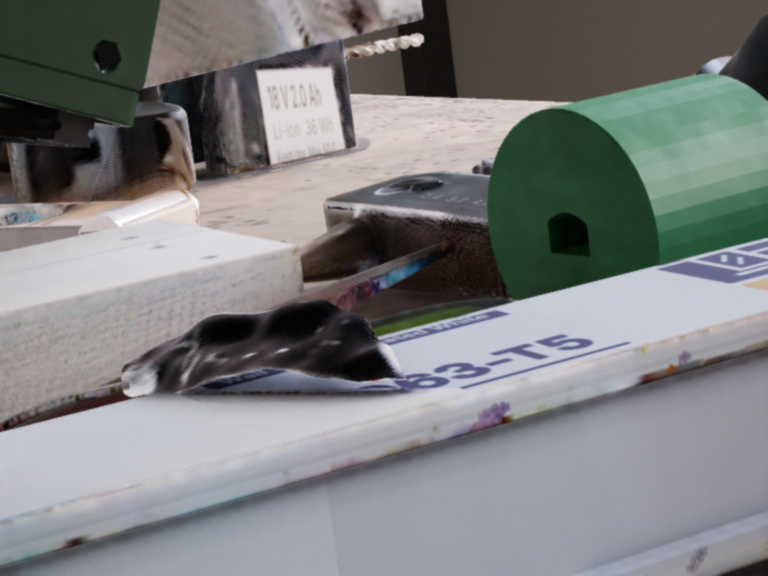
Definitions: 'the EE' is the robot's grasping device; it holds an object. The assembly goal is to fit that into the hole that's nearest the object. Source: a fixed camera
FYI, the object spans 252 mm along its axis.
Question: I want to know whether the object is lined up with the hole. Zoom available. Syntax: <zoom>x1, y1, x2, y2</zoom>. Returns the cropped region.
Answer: <zoom>340, 40, 640, 340</zoom>
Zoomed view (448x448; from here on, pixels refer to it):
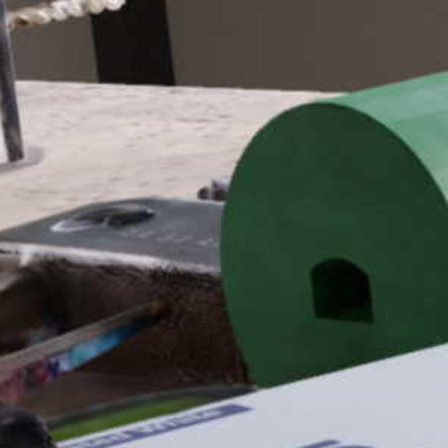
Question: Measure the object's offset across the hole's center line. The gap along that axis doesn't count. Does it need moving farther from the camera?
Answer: No.
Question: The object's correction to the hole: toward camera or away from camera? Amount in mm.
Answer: Toward camera, 7 mm.
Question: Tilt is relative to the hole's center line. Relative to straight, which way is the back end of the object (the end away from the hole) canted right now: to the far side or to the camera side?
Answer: Far side
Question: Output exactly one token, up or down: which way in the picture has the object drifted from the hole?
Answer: up
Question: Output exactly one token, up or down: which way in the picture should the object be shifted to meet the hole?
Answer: down
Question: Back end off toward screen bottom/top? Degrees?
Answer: Toward screen bottom, 7°
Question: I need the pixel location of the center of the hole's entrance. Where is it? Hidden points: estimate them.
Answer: [340, 289]
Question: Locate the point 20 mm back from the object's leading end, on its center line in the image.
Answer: [67, 349]
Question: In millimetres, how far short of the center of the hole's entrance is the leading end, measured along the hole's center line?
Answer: 29 mm
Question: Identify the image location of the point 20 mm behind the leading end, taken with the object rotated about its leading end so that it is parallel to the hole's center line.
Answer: [64, 332]
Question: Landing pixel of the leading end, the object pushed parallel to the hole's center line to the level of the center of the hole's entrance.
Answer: [306, 268]
